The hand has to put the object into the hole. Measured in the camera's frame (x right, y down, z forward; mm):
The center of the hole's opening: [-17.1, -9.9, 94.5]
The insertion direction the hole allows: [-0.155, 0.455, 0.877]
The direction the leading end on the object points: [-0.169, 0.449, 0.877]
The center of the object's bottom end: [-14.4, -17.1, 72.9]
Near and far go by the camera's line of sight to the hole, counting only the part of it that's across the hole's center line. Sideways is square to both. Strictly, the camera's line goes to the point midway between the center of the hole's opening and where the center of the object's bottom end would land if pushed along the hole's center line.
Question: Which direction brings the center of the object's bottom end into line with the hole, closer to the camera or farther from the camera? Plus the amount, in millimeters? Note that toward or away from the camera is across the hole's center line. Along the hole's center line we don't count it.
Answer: 3.5 mm farther
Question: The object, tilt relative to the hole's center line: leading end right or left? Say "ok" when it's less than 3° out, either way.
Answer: ok
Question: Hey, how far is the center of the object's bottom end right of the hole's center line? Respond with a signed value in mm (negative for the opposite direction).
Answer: -1.1
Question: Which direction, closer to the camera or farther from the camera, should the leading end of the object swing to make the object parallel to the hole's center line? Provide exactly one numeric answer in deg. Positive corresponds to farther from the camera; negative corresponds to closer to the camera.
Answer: 0
